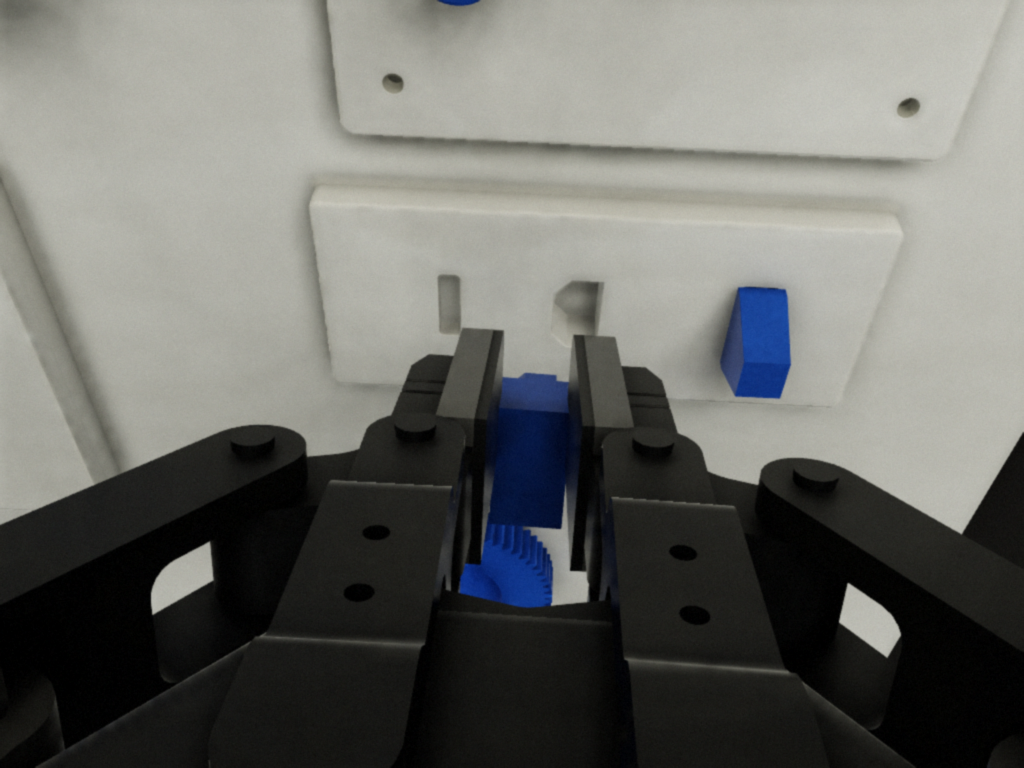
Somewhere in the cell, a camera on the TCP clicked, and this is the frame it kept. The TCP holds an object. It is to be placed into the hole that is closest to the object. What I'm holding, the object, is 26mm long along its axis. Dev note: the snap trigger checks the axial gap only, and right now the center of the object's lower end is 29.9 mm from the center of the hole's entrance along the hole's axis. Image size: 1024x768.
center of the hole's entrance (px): (576, 315)
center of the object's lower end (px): (531, 414)
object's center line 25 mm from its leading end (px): (529, 467)
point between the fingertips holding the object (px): (533, 404)
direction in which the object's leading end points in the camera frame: [0.04, -0.32, 0.95]
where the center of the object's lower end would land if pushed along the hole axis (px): (536, 312)
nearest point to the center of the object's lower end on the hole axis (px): (576, 417)
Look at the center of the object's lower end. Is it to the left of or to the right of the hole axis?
left
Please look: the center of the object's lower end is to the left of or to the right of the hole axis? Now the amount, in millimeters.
left, 8.5 mm
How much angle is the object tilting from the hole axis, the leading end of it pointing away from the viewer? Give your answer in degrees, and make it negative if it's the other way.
26
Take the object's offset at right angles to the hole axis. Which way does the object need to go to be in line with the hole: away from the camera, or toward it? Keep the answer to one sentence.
It needs to go away from the camera.
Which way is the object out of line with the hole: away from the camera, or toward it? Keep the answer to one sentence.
It is out of line toward the camera.
